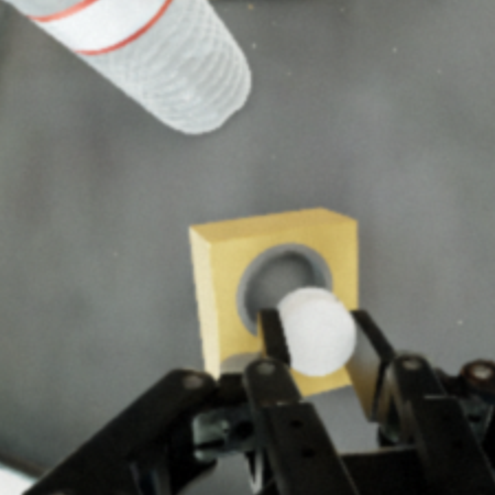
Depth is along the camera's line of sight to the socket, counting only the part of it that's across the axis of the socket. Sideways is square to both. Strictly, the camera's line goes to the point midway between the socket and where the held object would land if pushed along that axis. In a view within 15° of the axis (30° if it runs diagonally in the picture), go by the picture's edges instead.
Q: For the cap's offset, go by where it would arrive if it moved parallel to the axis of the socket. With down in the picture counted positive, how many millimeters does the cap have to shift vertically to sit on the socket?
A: -3.3 mm
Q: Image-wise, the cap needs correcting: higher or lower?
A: Higher
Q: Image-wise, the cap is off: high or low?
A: Low
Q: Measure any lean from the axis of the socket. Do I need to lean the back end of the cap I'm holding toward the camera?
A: No.
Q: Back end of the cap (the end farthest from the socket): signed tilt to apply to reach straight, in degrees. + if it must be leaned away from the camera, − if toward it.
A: 16°
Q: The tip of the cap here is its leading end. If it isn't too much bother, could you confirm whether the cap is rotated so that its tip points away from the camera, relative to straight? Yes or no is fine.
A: Yes
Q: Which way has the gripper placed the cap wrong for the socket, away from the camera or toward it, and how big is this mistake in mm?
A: Away from the camera, 6.9 mm.
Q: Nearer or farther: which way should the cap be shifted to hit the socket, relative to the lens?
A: Nearer
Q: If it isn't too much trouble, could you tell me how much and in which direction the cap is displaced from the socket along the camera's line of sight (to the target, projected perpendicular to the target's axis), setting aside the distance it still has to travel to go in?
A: 6.9 mm away from the camera
